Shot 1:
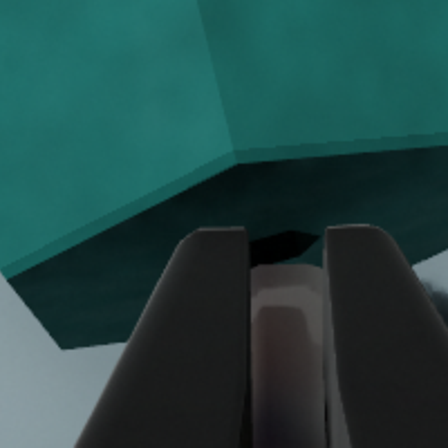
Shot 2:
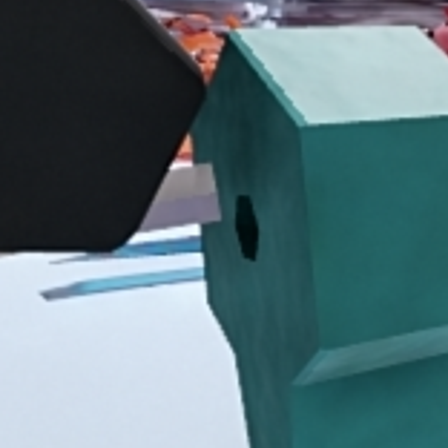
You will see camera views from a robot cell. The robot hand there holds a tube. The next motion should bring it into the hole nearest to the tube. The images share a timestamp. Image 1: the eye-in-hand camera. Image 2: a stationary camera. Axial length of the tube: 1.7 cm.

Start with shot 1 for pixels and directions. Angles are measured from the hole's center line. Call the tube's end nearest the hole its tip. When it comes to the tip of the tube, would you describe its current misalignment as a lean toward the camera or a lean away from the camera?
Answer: Toward
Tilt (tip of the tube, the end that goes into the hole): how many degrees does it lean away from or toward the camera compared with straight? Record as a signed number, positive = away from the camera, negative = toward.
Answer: -5°
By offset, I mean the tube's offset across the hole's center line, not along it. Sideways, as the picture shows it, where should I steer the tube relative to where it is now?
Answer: Further left
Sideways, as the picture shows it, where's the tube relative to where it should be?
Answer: Too far right
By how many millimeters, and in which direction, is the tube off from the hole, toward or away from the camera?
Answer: 3 mm toward the camera
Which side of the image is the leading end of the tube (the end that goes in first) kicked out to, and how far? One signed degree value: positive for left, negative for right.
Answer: -14°
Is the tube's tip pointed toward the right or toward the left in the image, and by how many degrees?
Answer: Toward the right, 14°
